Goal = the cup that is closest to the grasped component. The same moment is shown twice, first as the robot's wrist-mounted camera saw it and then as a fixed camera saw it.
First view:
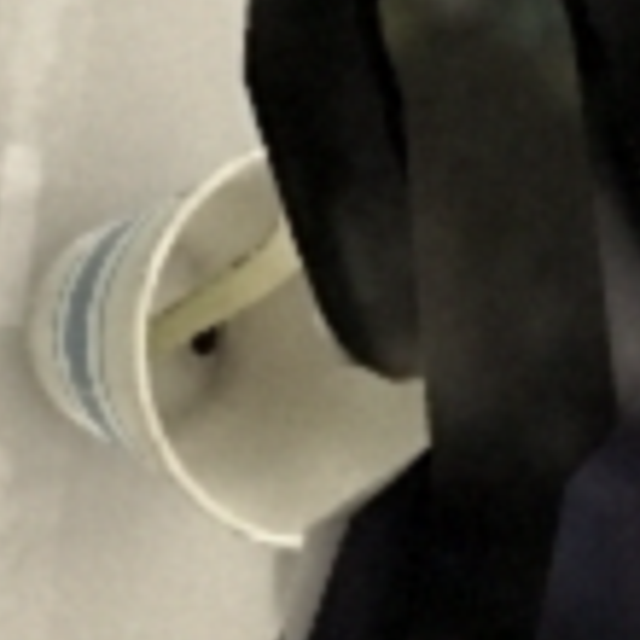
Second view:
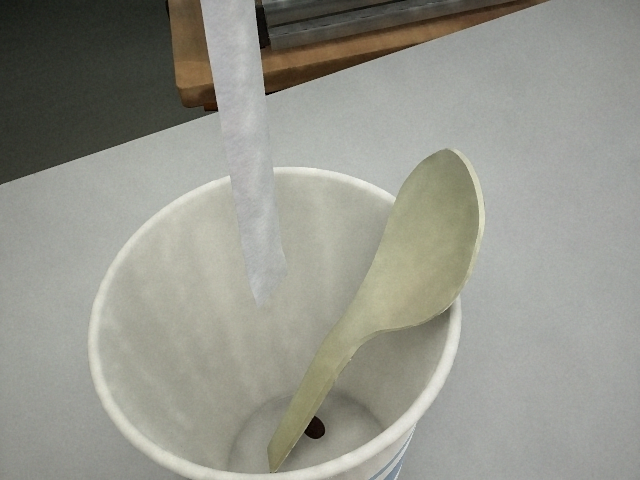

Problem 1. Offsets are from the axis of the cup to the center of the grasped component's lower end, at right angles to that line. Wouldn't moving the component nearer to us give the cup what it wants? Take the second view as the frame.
Yes
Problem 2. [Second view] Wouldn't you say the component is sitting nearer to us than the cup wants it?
No
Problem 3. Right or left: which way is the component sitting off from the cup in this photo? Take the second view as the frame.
right
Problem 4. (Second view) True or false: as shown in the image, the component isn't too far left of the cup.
True
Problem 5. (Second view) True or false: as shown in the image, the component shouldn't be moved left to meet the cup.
False
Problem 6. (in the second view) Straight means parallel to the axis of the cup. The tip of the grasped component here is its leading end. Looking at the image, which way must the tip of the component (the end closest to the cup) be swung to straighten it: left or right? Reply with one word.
right
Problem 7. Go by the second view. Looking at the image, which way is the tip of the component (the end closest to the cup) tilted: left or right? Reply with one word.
left
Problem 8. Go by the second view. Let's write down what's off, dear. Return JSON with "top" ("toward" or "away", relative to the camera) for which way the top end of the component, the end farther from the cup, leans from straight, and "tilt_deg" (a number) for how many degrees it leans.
{"top": "away", "tilt_deg": 2}
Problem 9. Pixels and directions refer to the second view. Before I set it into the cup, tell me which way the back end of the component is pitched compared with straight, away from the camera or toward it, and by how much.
Away from the camera by 2°
